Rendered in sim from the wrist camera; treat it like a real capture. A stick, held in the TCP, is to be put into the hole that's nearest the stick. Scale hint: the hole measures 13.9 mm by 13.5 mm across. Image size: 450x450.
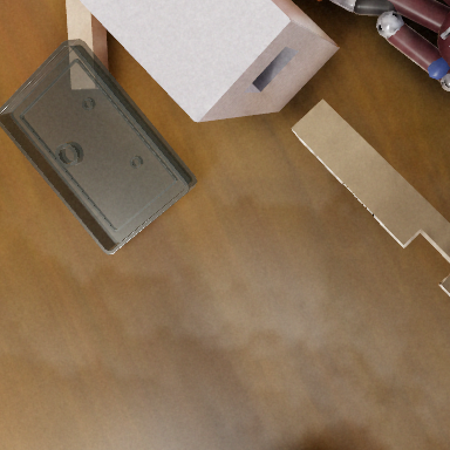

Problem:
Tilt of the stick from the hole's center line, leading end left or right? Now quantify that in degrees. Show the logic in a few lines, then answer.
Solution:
Leading end at [310, 119]
30 mm back along its center line: [410, 221]
If it were straight, that would be at [410, 220]
The difference has a component of 0.1 px left
At about 4.89 px/mm, that's 0.1 / 4.89 = 0.0 mm
Its rear end leans asin(0.0 / 30) = 0° that way
Final answer: 0°
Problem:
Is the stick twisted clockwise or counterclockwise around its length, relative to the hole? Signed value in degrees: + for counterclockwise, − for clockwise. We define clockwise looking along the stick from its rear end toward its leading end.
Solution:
-15
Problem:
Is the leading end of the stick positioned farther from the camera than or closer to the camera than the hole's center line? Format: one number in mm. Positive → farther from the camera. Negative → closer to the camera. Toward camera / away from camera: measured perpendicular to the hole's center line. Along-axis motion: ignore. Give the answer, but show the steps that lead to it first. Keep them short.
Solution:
Leading end at [310, 119], hole at [272, 70]
Gap along the axis ≈ 15.1 mm
Pushed straight in, it lands at [262, 71]
Its miss has a component of 6.0 px closer to the camera
Scale that way ≈ 0.98 px/mm
Offset = 6.0 / 0.98 = 6.1 mm
Final answer: -6.1
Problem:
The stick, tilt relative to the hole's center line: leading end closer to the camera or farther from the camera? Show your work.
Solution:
If it were straight, the stick would be seen about 84° from end-on
It's seen about 71° from end-on
Its rear end leans 84 - 71 = 13° closer to the camera, so its leading end points farther from the camera
Final answer: Farther
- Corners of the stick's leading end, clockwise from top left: [290, 128], [322, 98], [328, 111], [298, 139]
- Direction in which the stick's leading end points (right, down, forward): [-0.65, -0.67, 0.36]
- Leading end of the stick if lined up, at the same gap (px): [317, 116]
